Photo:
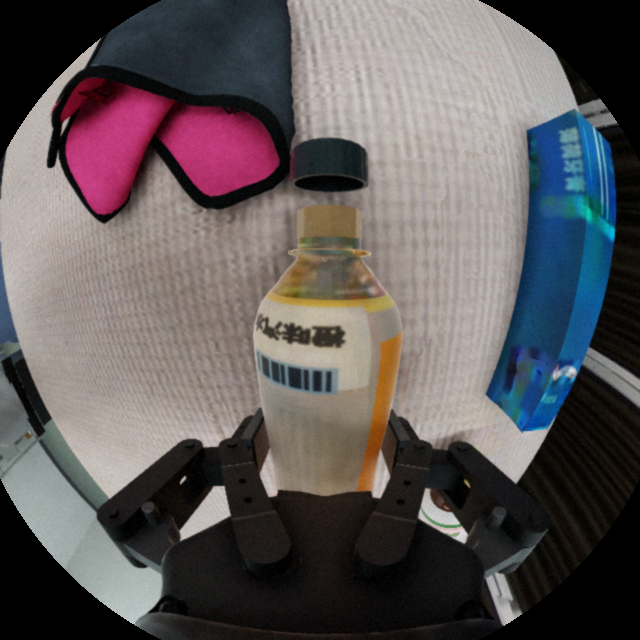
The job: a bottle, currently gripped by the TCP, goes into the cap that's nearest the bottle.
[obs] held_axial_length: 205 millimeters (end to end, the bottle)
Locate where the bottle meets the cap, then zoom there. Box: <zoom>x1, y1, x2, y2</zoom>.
<zoom>220, 160, 510, 450</zoom>
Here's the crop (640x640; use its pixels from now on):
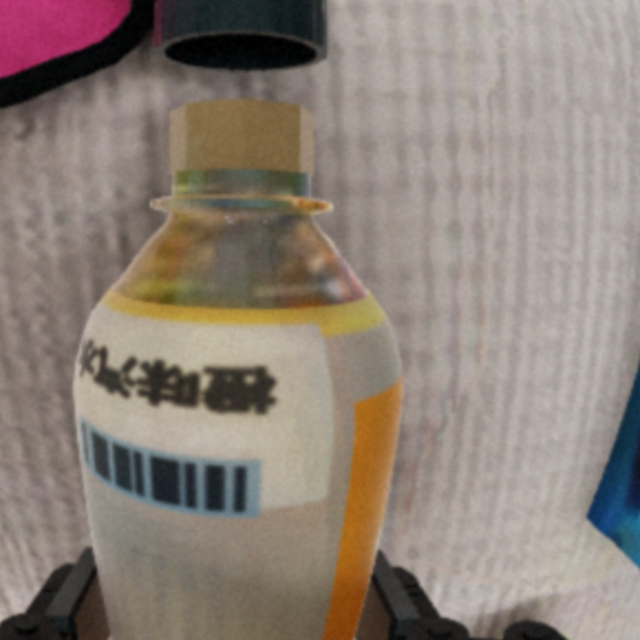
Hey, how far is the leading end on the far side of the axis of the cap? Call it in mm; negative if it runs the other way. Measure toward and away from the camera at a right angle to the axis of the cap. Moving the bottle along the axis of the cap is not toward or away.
-0.1
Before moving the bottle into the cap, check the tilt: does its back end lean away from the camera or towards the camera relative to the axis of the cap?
towards
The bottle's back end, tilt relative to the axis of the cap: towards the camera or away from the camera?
towards
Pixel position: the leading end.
(242,112)
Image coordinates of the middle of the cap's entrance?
(240,53)
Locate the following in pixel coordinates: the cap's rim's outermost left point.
(164,54)
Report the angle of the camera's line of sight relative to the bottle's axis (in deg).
80
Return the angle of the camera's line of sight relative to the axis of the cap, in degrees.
76
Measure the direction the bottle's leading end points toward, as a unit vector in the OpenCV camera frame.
[0.01, -0.96, -0.26]
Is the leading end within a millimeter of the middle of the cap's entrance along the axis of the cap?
no
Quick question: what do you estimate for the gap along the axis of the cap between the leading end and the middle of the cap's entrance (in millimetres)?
11.3
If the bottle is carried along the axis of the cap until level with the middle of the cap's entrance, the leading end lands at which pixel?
(242,53)
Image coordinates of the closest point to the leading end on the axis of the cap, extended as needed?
(240,112)
